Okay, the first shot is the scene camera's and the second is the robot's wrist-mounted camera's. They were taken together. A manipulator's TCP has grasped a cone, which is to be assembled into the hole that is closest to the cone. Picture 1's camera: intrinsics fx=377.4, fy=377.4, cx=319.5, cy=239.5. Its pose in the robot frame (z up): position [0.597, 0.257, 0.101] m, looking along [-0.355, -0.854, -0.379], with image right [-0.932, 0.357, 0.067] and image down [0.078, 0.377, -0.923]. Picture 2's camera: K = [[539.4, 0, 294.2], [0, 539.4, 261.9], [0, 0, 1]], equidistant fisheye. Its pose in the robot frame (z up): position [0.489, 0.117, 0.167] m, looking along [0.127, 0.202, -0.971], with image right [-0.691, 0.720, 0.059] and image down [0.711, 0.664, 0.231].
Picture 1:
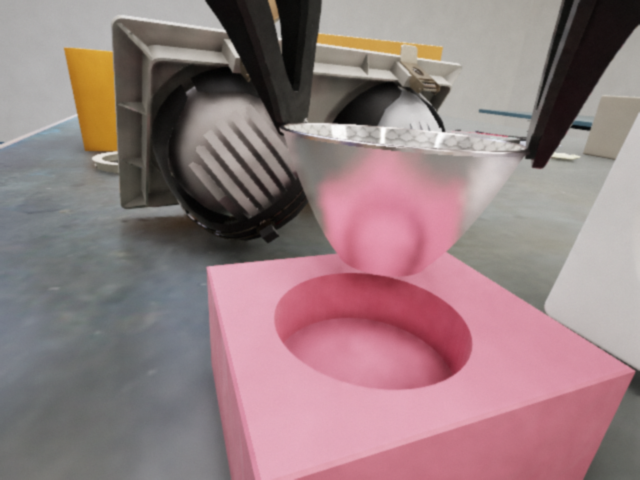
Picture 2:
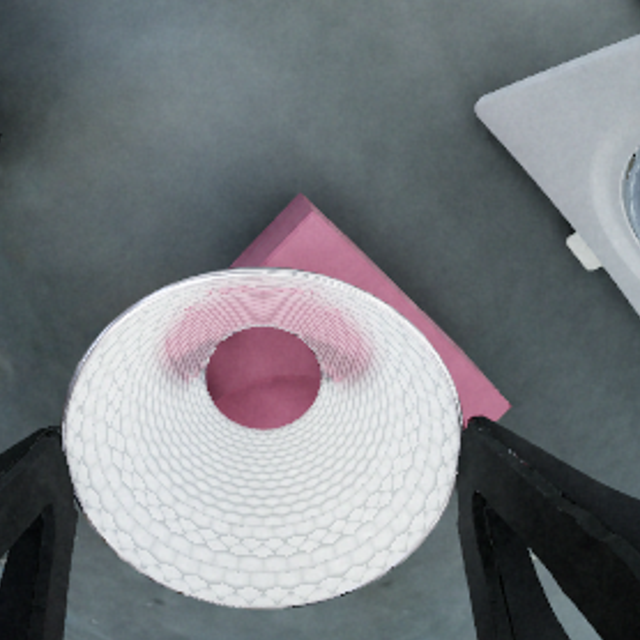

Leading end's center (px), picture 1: [381, 257]
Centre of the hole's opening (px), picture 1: [370, 317]
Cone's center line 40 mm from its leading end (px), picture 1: [398, 137]
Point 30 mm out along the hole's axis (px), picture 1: [385, 216]
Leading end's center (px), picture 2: [263, 379]
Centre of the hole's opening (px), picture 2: [287, 461]
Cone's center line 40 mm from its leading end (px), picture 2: [262, 469]
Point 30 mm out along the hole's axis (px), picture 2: [294, 533]
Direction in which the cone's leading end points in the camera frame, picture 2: [-0.05, -0.20, 0.98]
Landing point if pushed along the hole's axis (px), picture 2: [263, 369]
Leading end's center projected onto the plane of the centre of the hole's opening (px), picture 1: [379, 272]
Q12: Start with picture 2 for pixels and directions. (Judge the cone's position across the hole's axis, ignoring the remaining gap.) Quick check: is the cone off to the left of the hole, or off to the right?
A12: It's off to the left.
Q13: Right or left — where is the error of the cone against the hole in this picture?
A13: Left
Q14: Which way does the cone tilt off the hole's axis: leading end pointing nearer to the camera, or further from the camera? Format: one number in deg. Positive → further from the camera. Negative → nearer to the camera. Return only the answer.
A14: 2
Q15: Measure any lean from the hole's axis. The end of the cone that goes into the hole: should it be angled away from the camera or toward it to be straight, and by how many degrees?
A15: Toward the camera, 2°
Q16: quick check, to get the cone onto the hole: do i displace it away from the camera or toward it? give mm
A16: away from the camera, 29 mm
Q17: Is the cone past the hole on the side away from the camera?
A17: No
